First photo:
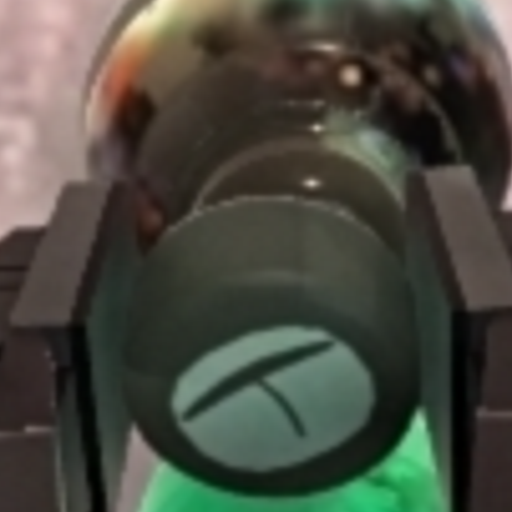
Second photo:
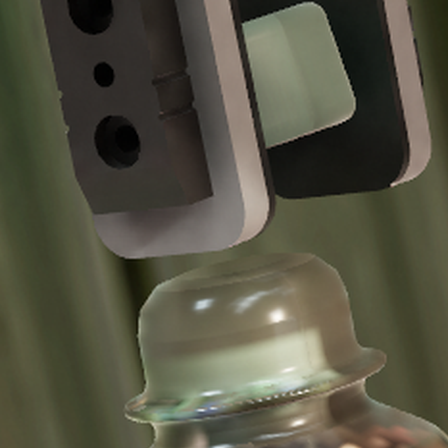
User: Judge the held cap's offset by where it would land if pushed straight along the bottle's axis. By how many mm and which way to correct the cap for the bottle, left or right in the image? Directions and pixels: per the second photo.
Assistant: 4.1 mm left
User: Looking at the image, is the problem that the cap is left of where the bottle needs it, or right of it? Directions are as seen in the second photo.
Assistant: It's right of it.
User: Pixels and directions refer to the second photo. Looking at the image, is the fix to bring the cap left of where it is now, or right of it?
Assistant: The fix is to bring it left.
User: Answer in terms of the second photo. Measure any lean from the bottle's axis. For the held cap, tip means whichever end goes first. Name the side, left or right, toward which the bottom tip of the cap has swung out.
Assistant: right
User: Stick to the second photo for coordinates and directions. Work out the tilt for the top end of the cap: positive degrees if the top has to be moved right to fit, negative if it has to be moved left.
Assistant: +7°
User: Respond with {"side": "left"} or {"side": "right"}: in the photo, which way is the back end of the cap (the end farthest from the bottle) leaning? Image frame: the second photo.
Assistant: {"side": "left"}
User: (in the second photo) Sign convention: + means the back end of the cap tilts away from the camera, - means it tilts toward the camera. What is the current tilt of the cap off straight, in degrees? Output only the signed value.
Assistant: +5
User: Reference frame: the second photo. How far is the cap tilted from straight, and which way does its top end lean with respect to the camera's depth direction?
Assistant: 5 degrees, top end away from the camera
